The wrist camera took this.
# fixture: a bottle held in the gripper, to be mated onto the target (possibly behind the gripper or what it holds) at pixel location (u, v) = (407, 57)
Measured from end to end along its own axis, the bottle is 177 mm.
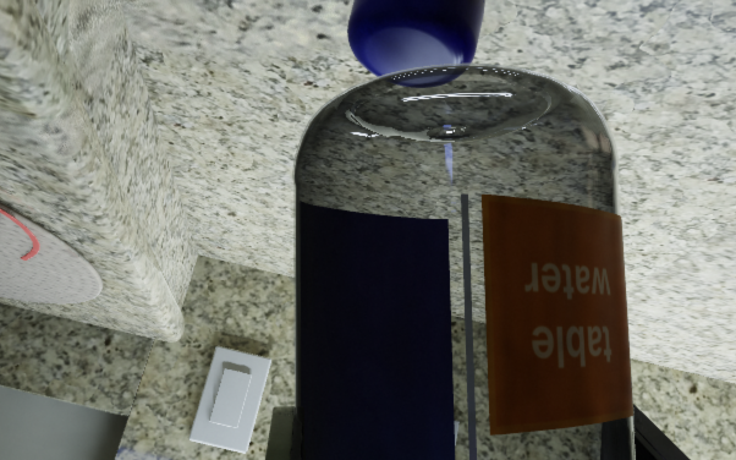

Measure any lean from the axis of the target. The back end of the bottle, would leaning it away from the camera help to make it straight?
No
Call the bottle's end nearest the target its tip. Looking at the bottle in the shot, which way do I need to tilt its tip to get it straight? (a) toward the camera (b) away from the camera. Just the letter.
b
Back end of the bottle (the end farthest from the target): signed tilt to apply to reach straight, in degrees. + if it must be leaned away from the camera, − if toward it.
-15°
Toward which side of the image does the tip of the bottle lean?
Left
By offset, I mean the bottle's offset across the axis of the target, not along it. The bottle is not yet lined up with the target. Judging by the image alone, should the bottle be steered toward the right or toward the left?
Toward the left
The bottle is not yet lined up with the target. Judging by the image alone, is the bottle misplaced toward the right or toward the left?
Toward the right
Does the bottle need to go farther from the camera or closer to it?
Farther from the camera, by 2 mm.
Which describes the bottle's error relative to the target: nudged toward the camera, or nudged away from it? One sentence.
It's nudged toward the camera.
